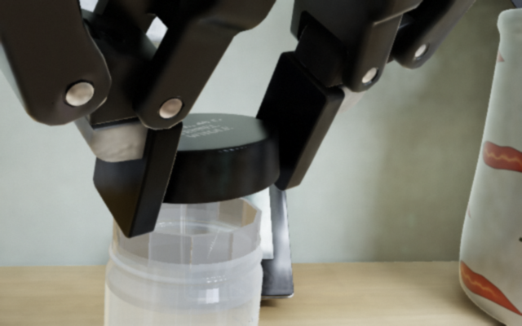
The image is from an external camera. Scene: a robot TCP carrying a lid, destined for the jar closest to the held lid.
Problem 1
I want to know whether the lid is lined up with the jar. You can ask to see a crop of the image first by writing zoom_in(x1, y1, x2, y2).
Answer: zoom_in(0, 0, 320, 320)
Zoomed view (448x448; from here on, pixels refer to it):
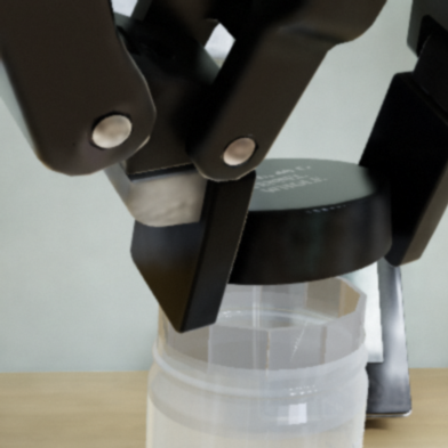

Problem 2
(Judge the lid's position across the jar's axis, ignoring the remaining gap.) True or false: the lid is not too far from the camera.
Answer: False

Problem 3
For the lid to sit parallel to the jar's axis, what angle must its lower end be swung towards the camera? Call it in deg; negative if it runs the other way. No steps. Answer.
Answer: +2

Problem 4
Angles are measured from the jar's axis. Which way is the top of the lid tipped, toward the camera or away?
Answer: toward

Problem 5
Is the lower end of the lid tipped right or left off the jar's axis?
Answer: right

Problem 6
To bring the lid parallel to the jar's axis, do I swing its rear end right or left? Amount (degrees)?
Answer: right, 6 degrees
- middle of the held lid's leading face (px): (276, 244)
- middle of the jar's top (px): (265, 292)
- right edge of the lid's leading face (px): (391, 239)
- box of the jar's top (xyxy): [160, 262, 365, 330]
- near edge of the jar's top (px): (262, 330)
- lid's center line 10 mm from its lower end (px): (274, 197)
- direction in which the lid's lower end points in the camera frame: [0.01, 0.96, 0.29]
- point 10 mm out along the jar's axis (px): (268, 244)
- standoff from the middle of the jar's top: 8.8 mm
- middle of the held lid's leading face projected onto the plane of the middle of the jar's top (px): (274, 284)
